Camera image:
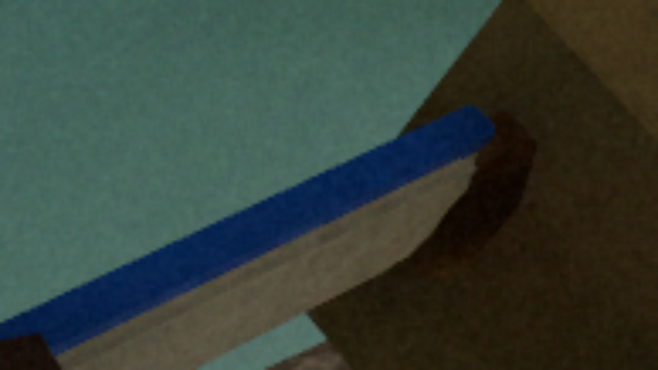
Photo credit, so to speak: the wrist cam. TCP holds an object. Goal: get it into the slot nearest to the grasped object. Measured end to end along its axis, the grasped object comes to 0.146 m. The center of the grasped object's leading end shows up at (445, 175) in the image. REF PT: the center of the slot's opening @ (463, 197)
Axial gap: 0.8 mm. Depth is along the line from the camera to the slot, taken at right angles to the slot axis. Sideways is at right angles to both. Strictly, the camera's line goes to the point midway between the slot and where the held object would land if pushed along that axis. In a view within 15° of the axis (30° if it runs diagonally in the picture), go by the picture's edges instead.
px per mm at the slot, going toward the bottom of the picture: 16.0
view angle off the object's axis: 40°
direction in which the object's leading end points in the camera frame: [0.72, -0.21, 0.66]
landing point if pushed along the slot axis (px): (452, 172)
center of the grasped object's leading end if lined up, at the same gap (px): (455, 200)
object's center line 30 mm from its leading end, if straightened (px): (125, 316)
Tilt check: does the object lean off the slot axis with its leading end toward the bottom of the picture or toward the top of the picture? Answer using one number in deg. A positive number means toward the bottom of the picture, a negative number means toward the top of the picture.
-1
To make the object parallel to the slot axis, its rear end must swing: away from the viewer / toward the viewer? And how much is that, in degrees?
0°
